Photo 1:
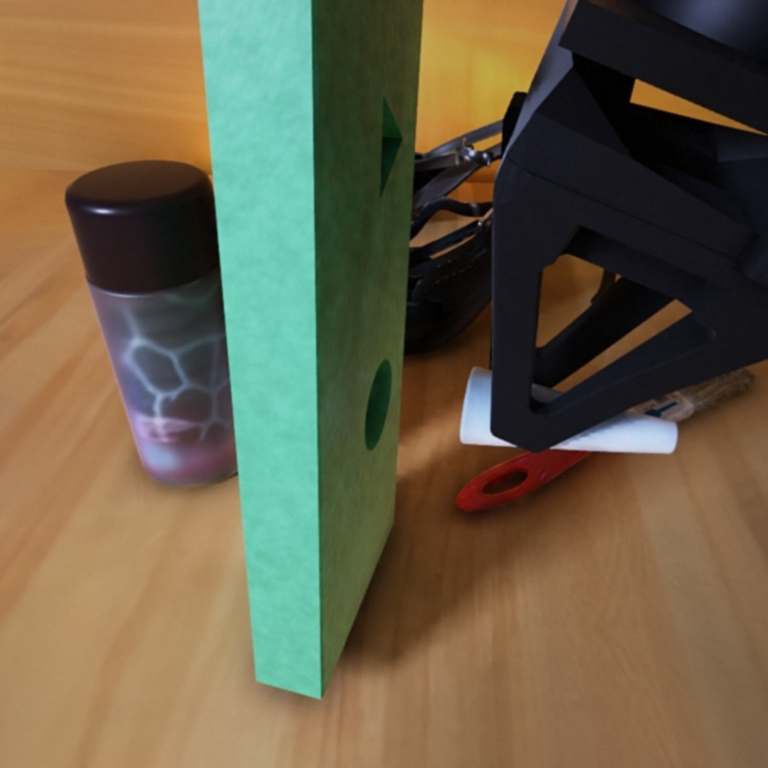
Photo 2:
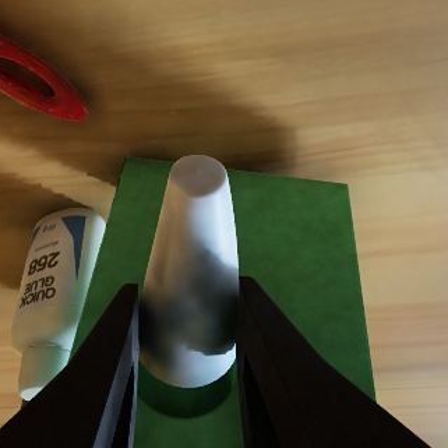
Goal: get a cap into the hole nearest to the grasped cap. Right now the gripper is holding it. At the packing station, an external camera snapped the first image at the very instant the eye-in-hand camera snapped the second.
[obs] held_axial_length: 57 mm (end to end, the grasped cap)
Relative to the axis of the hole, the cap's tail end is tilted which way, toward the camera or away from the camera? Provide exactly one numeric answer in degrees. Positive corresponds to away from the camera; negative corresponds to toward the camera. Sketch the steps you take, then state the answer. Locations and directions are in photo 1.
Leading end at (467, 404)
50 mm back along its center line: (649, 433)
If it were straight, that would be at (649, 434)
The difference has a component of 0.1 px away from the camera
At about 0.69 px/mm, that's 0.1 / 0.69 = 0.1 mm
Its tail end leans asin(0.1 / 50) = 0° that way
Final answer: 0

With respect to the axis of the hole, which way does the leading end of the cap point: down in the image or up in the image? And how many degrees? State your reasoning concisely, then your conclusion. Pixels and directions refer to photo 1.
Leading end at (467, 404)
50 mm back along its center line: (649, 433)
If it were straight, that would be at (649, 434)
The difference has a component of 1.1 px up in the image
At about 3.68 px/mm, that's 1.1 / 3.68 = 0.3 mm
Its tail end leans asin(0.3 / 50) = 0° that way
Final answer: 0 deg

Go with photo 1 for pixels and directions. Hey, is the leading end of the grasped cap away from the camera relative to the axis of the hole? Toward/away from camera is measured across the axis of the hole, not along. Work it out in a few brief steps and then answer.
Photo 1: leading end at (467, 404), hole at (379, 404)
Photo 2: leading end at (185, 337), hole at (181, 361)
Let g be the gap along the axis, d the offset away from photo 1's camera, and s the offset downward in photo 1
s ≈ -4.5 mm
In photo 1 it looks 25.0 mm out along the axis: 0.98 g + 0.22 d = 25.0
In photo 2 it looks 0.4 mm across the axis (right is positive): -0.84 d + 0.54 s = 0.4
Solving: g = 26.3 mm, d = -3.4 mm
Final answer: no
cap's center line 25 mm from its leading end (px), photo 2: (190, 279)
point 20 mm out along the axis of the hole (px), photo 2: (184, 326)
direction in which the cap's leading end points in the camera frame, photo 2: [0.00, 0.73, 0.68]
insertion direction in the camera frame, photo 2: [-0.01, 0.74, 0.68]
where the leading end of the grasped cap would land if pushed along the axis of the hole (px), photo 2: (181, 383)
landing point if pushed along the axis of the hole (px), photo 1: (379, 389)
